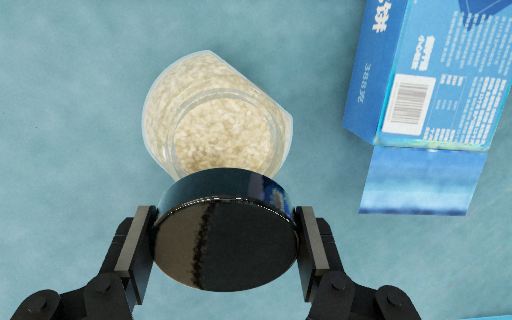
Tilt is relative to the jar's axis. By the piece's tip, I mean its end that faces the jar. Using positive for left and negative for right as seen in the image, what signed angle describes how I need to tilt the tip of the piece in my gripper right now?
9°
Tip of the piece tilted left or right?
Right
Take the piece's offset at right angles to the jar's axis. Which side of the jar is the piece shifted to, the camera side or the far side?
The far side, 27.5 mm.
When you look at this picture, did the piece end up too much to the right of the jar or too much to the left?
left
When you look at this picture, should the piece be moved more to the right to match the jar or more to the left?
right
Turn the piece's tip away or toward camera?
away
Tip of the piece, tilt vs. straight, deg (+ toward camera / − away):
16°
